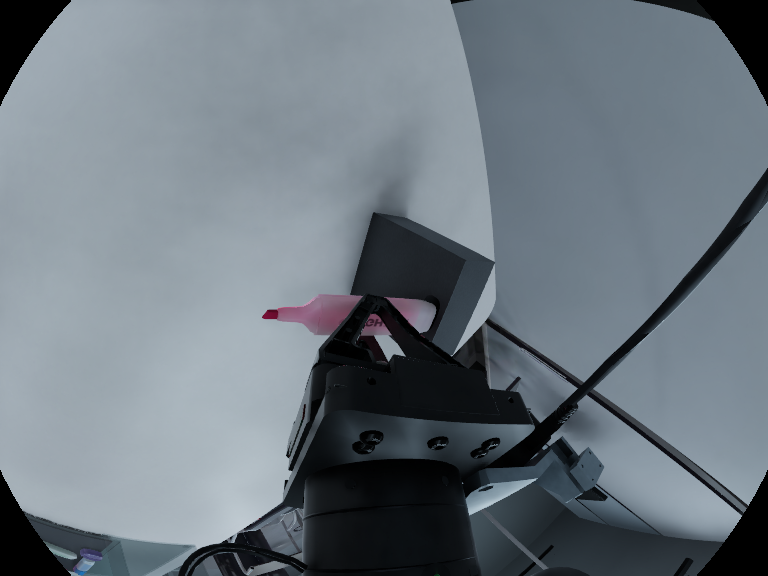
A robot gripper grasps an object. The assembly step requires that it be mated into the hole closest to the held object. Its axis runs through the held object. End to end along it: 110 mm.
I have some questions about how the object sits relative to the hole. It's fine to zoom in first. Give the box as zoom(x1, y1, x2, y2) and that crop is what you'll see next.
zoom(300, 250, 470, 420)
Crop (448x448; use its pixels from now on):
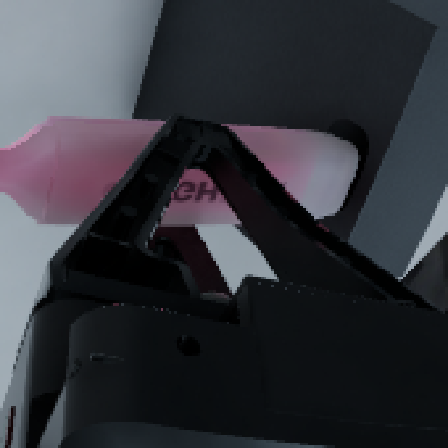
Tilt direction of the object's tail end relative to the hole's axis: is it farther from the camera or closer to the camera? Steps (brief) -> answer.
If it were straight, the object would be seen about 40° from end-on
It's seen about 49° from end-on
Its tail end leans 49 - 40 = 9° farther from the camera, so its leading end points closer to the camera
Final answer: farther
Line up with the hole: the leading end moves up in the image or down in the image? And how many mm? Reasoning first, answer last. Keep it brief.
Leading end at (340, 177), hole at (337, 166)
Gap along the axis ≈ 2.4 mm
Pushed straight in, it lands at (345, 176)
Its miss has a component of 11.2 px down in the image
Scale that way ≈ 3.79 px/mm
Offset = 11.2 / 3.79 = 3.0 mm
Final answer: up, 3.0 mm
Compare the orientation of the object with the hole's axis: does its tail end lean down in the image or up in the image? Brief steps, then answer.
Leading end at (340, 177)
50 mm back along its center line: (171, 175)
If it were straight, that would be at (191, 203)
The difference has a component of 31.3 px up in the image
At about 4.54 px/mm, that's 31.3 / 4.54 = 6.9 mm
Its tail end leans asin(6.9 / 50) = 8° that way, so its leading end points down in the image
Final answer: up
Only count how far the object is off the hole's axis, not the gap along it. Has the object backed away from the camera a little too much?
No
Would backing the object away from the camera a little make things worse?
No
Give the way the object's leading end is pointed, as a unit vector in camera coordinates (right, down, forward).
[0.84, 0.07, 0.53]
